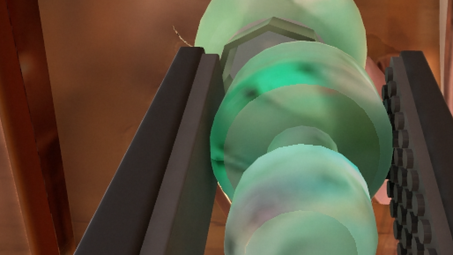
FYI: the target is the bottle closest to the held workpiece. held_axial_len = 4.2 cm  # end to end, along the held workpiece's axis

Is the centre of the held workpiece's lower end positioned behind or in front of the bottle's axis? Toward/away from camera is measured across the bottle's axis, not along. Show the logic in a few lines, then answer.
Leading end at (303, 115), bottle at (273, 85)
Gap along the axis ≈ 6.1 mm
Pushed straight on, it lands at (303, 105)
Its miss has a component of 16.0 px away from the viewer
Scale that way ≈ 4.16 px/mm
Offset = 16.0 / 4.16 = 3.8 mm
So: behind
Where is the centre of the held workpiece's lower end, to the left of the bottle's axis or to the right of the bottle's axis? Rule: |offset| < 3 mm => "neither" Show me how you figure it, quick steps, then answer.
Leading end at (303, 115), bottle at (273, 85)
Gap along the axis ≈ 6.1 mm
Pushed straight on, it lands at (303, 105)
Its miss has a component of 32.8 px to the right
Scale that way ≈ 4.36 px/mm
Offset = 32.8 / 4.36 = 7.5 mm
So: right
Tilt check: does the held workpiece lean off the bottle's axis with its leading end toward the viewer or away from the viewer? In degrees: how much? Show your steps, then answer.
If it were straight, the held workpiece would be seen about 20° from end-on
It's seen about 24° from end-on
Its rear end leans 24 - 20 = 4° away from the viewer, so its leading end points toward the viewer
So: 4 degrees toward
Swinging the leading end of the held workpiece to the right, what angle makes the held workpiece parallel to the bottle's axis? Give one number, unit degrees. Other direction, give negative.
+1
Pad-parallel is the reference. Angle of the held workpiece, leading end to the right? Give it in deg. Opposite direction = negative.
0
